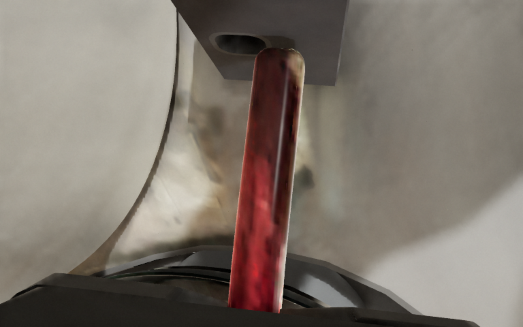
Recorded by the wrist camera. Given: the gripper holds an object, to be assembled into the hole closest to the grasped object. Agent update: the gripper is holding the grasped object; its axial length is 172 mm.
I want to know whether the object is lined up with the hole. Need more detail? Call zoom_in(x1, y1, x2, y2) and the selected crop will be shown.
zoom_in(150, 0, 400, 250)
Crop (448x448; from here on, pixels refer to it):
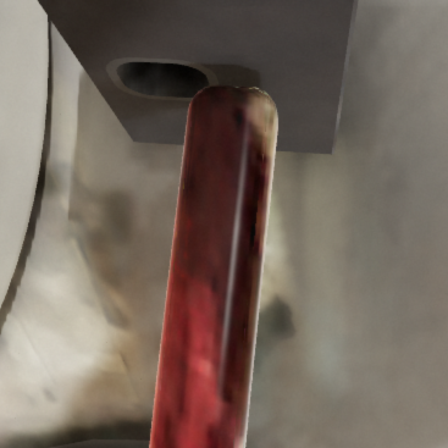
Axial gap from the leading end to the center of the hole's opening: 3 mm
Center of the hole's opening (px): (164, 80)
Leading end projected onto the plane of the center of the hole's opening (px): (237, 76)
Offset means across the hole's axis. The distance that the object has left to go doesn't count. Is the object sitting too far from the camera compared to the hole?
No
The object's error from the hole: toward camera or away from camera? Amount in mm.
Toward camera, 6 mm.
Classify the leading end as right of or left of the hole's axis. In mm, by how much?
Right, 13 mm
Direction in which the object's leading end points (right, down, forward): [0.10, -0.99, 0.09]
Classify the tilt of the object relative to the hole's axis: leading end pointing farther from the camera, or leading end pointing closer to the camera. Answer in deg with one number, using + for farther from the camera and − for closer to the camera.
-1
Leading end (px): (235, 91)
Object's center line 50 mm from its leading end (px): (206, 381)
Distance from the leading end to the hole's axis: 14 mm
